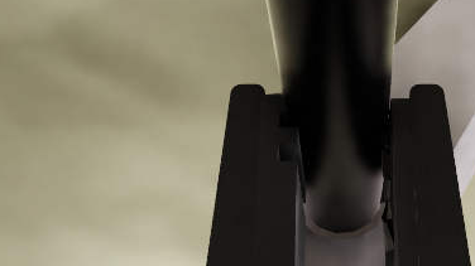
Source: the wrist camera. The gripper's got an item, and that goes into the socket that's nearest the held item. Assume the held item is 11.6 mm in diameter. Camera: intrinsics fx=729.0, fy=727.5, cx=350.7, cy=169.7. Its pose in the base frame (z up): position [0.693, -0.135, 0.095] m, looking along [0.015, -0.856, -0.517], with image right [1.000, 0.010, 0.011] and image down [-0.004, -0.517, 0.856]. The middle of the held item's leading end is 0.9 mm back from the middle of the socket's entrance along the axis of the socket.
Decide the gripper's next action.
Tilt the item's back end 6 degrees away from the viewer, pivoting on its leading end. Then guide it straight in.

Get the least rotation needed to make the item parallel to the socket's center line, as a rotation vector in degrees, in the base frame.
[-6, 0, -1]

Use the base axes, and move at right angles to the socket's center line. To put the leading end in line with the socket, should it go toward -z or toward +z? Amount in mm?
0.1 mm -z

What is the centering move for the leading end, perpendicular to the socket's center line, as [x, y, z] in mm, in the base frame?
[0.0, 0.0, -0.1]

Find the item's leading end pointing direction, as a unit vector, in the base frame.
[0.02, -0.99, -0.11]
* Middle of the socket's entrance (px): (341, 197)
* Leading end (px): (341, 195)
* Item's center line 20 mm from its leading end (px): (338, 128)
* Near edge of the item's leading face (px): (341, 233)
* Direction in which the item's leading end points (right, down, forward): [0.01, 0.42, 0.91]
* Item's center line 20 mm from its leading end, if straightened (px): (341, 113)
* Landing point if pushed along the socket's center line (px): (341, 198)
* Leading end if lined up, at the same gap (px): (341, 194)
